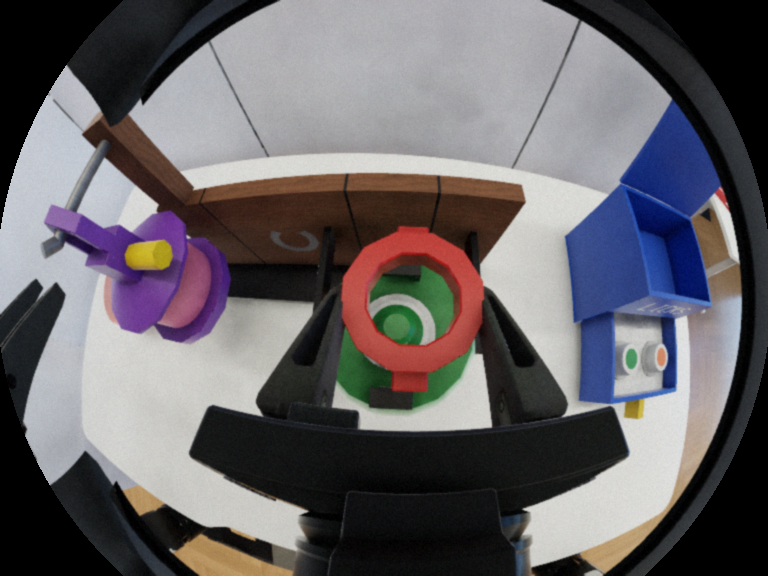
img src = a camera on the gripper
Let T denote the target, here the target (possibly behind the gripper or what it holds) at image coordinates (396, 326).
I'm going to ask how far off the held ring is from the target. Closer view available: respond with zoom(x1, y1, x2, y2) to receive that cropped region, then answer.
zoom(320, 210, 560, 450)
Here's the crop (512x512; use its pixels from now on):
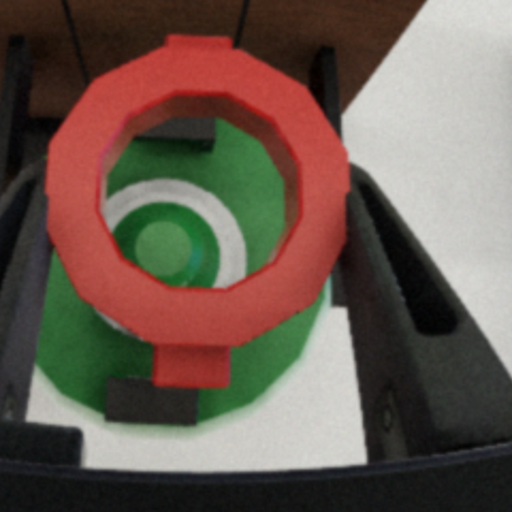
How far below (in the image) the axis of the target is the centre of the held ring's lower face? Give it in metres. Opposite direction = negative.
-0.0074
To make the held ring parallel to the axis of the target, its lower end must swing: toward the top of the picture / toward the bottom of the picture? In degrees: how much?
0°
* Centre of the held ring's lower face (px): (195, 202)
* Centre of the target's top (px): (163, 248)
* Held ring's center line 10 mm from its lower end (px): (199, 191)
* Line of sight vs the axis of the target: 9°
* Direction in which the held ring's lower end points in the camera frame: [0.03, 0.28, 0.96]
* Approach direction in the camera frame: [0.04, 0.29, 0.96]
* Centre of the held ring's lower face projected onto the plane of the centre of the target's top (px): (191, 219)
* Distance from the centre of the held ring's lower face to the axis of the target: 0.0103 m
